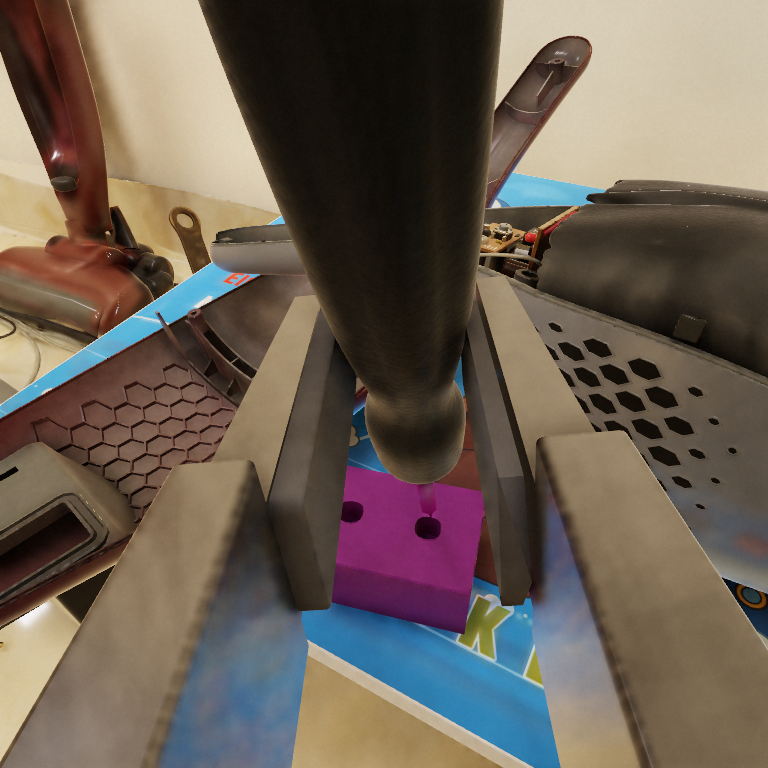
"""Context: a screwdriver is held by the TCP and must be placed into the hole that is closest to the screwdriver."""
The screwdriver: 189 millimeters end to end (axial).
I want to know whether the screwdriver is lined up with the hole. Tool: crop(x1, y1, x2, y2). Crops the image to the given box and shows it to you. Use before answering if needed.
crop(370, 420, 510, 560)
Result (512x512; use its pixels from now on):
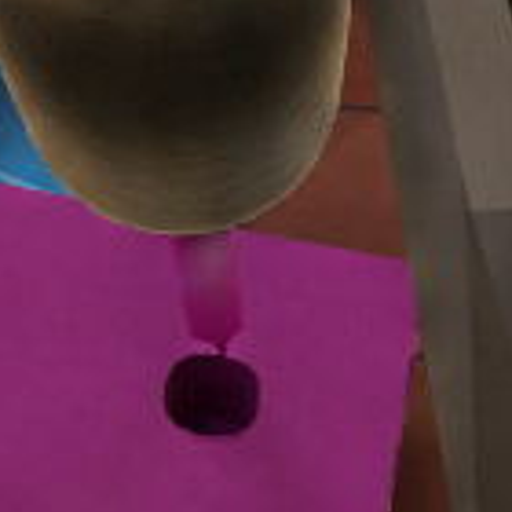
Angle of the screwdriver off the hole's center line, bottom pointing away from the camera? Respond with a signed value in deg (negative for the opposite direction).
25.2
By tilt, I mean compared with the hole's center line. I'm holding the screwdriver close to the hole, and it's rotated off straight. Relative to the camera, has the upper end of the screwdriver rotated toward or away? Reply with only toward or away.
toward
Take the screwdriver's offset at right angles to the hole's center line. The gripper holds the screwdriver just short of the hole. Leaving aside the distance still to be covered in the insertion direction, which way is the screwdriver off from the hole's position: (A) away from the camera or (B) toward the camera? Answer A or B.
A
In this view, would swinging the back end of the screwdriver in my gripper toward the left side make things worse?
Yes
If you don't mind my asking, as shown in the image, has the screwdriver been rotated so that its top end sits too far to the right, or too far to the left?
Its top end sits 2.3° too far to the left.
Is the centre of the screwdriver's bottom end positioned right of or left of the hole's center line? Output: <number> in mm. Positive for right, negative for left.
0.3
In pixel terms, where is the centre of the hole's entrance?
(212, 394)
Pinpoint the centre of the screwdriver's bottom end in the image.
(218, 341)
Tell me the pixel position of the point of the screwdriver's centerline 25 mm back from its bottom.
(209, 278)
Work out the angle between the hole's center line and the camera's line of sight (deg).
34.9
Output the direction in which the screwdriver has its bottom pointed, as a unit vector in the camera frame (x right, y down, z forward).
[0.10, 0.40, 0.91]
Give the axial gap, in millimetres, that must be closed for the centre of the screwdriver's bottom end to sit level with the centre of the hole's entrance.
5.3 mm
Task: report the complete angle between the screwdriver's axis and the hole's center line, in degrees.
25.3
